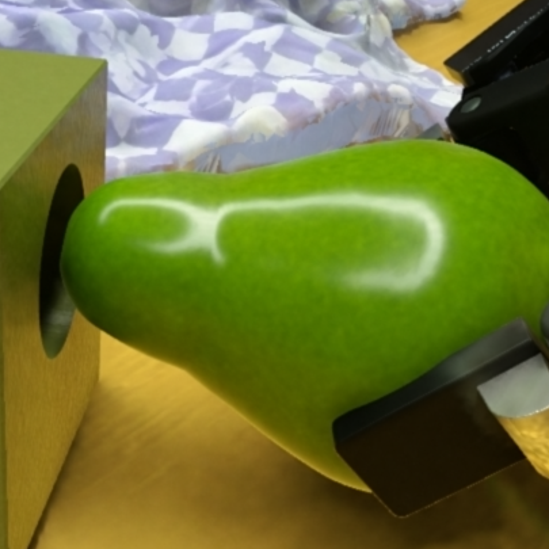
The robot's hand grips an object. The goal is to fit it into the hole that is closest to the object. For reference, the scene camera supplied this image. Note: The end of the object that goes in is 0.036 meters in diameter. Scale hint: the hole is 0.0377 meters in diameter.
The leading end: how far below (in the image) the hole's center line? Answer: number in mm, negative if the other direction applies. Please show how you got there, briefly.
Leading end at [64, 241], hole at [63, 262]
Gap along the axis ≈ 1.0 mm
Pushed straight in, it lands at [58, 240]
Its miss has a component of 21.3 px toward the top of the picture
Scale that way ≈ 5.28 px/mm
Offset = 21.3 / 5.28 = 4.0 mm
=> -4.0

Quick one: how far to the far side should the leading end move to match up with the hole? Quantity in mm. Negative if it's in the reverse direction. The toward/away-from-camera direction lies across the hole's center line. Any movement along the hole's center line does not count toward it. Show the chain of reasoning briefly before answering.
Leading end at [64, 241], hole at [63, 262]
Gap along the axis ≈ 1.0 mm
Pushed straight in, it lands at [58, 240]
Its miss has a component of 7.5 px to the near side
Scale that way ≈ 1.15 px/mm
Offset = 7.5 / 1.15 = 6.5 mm
=> 6.5

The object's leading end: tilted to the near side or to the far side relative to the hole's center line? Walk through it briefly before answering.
If it were straight, the object would be seen about 77° from end-on
It's seen about 90° from end-on
Its back end leans 90 - 77 = 13° to the far side, so its leading end points to the near side
=> Near side

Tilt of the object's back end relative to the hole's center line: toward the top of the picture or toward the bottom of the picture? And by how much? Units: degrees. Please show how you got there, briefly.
Leading end at [64, 241]
50 mm back along its center line: [318, 300]
If it were straight, that would be at [332, 272]
The difference has a component of 29.9 px toward the bottom of the picture
At about 5.37 px/mm, that's 29.9 / 5.37 = 5.6 mm
Its back end leans asin(5.6 / 50) = 6° that way, so its leading end points toward the top of the picture
=> Down, 6°

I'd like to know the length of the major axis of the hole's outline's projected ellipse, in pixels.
196 px

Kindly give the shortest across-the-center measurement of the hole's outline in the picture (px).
42 px

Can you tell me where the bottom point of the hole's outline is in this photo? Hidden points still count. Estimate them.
[53, 359]

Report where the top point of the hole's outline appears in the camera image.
[74, 163]

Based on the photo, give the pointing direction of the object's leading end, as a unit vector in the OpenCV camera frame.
[-0.97, -0.21, -0.12]
